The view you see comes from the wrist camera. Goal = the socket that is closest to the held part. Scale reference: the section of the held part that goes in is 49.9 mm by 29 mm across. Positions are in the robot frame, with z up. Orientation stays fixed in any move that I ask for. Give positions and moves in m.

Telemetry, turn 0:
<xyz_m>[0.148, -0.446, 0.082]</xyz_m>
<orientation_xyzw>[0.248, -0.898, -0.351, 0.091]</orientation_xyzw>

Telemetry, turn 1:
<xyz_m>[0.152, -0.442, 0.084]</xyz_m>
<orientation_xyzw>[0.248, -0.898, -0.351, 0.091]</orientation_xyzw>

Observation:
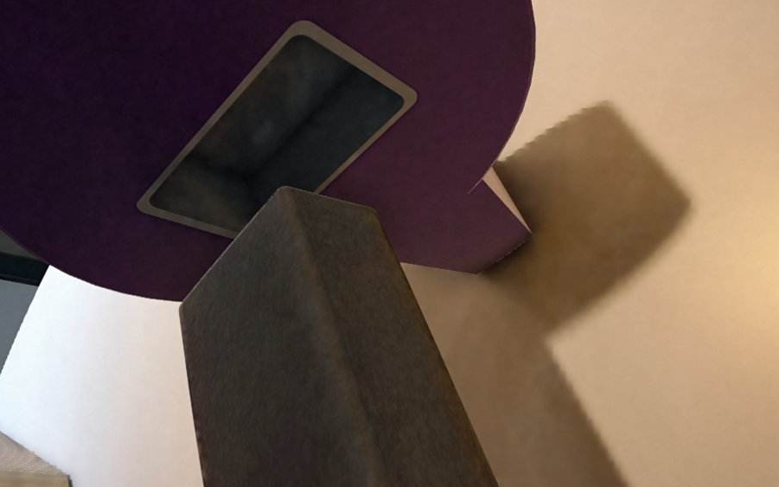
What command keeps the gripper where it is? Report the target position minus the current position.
[0.000, 0.000, 0.000]
